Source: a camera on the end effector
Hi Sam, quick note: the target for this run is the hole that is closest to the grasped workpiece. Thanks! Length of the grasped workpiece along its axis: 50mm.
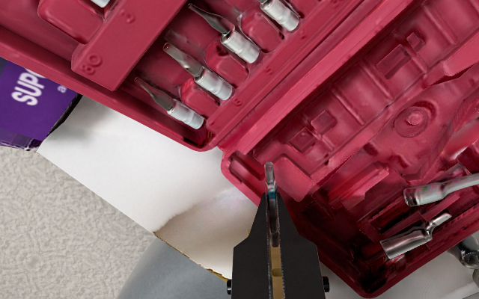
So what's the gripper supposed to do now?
Swing the grasped workpiece's back end 13.0° away from the camera, pivoting on its leading end. Then slide it straight in.
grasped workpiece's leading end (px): [275, 244]
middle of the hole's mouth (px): [277, 272]
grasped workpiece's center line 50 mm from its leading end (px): [270, 163]
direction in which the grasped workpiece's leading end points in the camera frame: [0.10, 0.82, 0.57]
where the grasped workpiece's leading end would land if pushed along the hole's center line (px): [277, 273]
